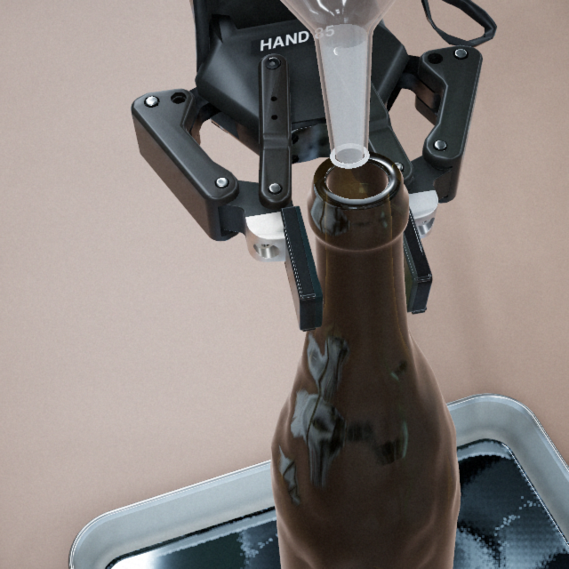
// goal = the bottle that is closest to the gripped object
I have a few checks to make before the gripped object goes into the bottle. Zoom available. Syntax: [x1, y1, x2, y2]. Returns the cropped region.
[240, 30, 440, 230]
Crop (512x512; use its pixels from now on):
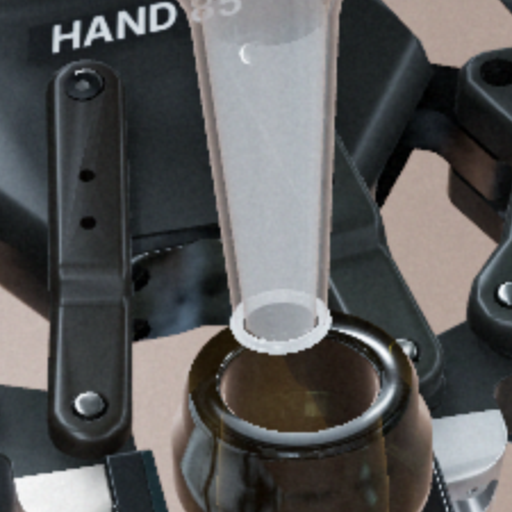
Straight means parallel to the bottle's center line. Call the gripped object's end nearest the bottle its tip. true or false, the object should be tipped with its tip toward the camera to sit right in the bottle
false
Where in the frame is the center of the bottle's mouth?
[299, 378]
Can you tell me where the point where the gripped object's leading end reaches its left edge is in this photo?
[230, 329]
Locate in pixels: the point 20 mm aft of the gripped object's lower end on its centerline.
[273, 187]
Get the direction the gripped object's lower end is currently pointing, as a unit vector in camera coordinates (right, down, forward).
[0.08, 0.75, 0.66]
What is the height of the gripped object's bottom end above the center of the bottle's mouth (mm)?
7.9
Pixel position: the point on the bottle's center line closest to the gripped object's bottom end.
[298, 328]
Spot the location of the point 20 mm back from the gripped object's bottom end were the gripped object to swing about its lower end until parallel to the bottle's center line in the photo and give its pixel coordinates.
[278, 193]
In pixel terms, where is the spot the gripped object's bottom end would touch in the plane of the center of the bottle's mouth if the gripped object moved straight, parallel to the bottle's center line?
[282, 376]
